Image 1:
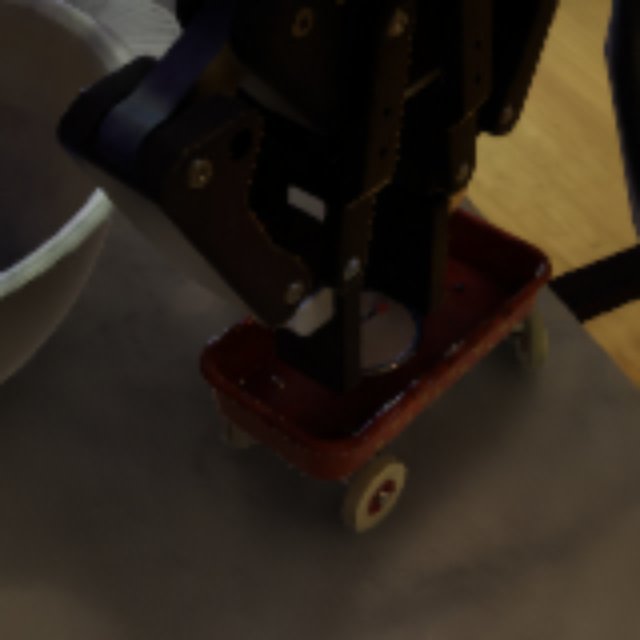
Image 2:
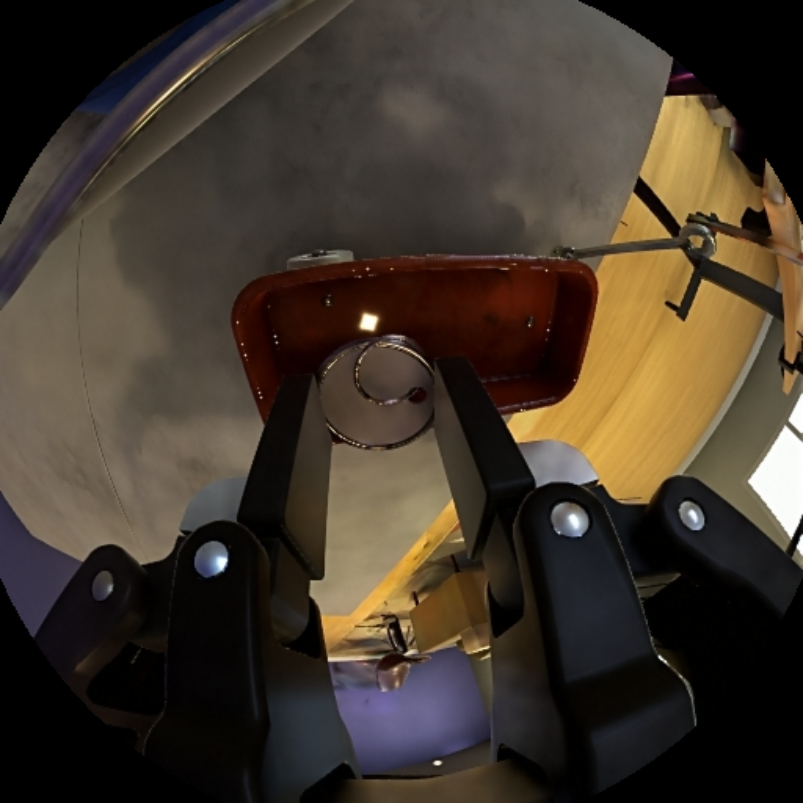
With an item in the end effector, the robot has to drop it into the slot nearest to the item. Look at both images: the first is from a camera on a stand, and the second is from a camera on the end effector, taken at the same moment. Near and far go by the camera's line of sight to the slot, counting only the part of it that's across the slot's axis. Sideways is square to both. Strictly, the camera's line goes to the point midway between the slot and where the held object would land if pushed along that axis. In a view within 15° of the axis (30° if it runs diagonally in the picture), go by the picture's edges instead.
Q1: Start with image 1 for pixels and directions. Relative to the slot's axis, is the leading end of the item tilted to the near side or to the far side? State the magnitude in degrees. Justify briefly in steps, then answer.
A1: Leading end at x=360, y=331
10 mm back along its center line: x=359, y=303
If it were straight, that would be at x=362, y=301
The difference has a component of 2.0 px to the near side
At about 2.7 px/mm, that's 2.0 / 2.7 = 0.7 mm
Its rear end leans asin(0.7 / 10) = 4° that way, so its leading end points to the far side
Answer: far side, 4°

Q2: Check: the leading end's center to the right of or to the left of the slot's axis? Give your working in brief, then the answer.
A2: Leading end at x=360, y=331, slot at x=387, y=308
Gap along the axis ≈ 6.4 mm
Pushed straight in, it lands at x=358, y=350
Its miss has a component of 24.8 px left
Scale that way ≈ 3.93 px/mm
Offset = 24.8 / 3.93 = 6.3 mm
Answer: left

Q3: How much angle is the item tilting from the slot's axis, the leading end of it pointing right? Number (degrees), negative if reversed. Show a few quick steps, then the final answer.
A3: Leading end at x=360, y=331
10 mm back along its center line: x=359, y=303
If it were straight, that would be at x=362, y=301
The difference has a component of 2.7 px left
At about 4.17 px/mm, that's 2.7 / 4.17 = 0.6 mm
Its rear end leans asin(0.6 / 10) = 3° that way, so its leading end points right
Answer: 3

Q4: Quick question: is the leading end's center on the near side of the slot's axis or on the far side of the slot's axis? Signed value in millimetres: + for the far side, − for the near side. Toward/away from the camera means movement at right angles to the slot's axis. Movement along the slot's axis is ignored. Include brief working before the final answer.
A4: Image 1: leading end at x=360, y=331, slot at x=387, y=308
Image 2: leading end at x=381, y=394, slot at x=444, y=354
Let g be the gap along the axis, d the offset away from image 1's camera, and s the offset to the right in image 1
s ≈ -6.3 mm
In image 1 it looks -6.4 mm out along the axis: 0.76 g + 0.65 d + 0.01 s = -6.4
In image 2 it looks -17.4 mm across the axis (right is positive): 1.0 d + 0.04 s = -17.4
Solving: g = 6.3 mm, d = -17.1 mm
Answer: -17.1
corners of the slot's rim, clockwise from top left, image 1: x=196, y=359, x=428, y=197, x=553, y=260, x=333, y=450
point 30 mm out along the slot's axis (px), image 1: x=394, y=216
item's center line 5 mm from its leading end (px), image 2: x=382, y=406
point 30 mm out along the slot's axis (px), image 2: x=498, y=429
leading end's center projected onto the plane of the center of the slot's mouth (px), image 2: x=377, y=380
